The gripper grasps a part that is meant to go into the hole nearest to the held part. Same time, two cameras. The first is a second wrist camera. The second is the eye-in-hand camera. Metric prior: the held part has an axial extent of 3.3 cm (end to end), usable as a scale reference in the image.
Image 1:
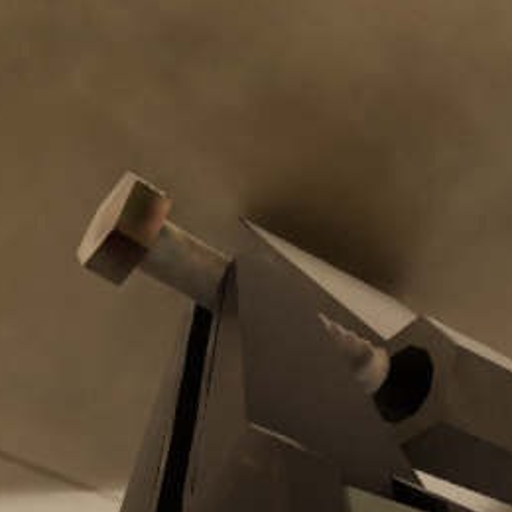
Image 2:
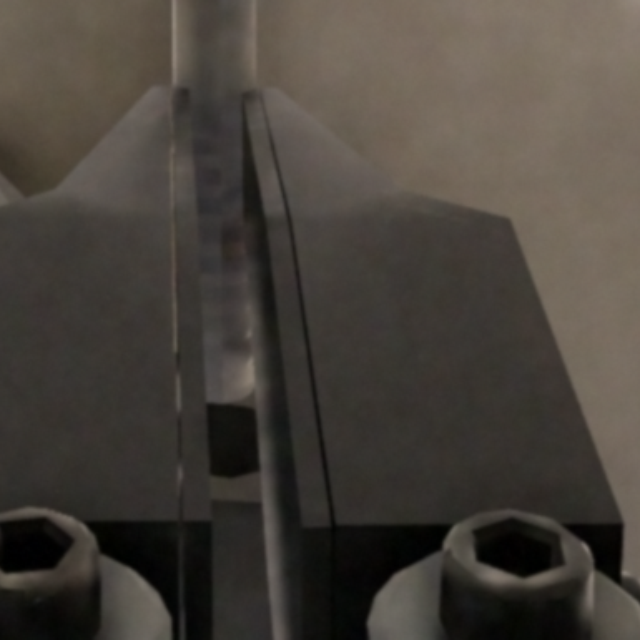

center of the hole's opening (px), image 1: x=403, y=384
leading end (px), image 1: x=374, y=374
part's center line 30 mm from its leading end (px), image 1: x=136, y=235
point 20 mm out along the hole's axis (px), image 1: x=257, y=315
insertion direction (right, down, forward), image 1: [0.80, 0.46, 0.39]
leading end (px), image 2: x=216, y=389
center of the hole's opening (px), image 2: x=220, y=438
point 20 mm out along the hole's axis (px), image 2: x=224, y=172
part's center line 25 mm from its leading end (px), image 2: x=214, y=31
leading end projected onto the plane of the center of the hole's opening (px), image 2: x=216, y=440
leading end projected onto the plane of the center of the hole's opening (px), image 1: x=401, y=387
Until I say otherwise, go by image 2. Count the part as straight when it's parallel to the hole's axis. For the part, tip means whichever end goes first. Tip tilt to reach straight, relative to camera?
8° away from the camera.
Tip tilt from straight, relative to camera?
8° toward the camera.
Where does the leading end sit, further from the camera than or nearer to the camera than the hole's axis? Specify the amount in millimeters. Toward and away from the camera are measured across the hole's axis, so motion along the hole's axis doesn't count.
nearer, 0.2 mm
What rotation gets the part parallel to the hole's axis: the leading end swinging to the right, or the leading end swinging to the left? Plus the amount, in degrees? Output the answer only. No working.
left, 1 degree
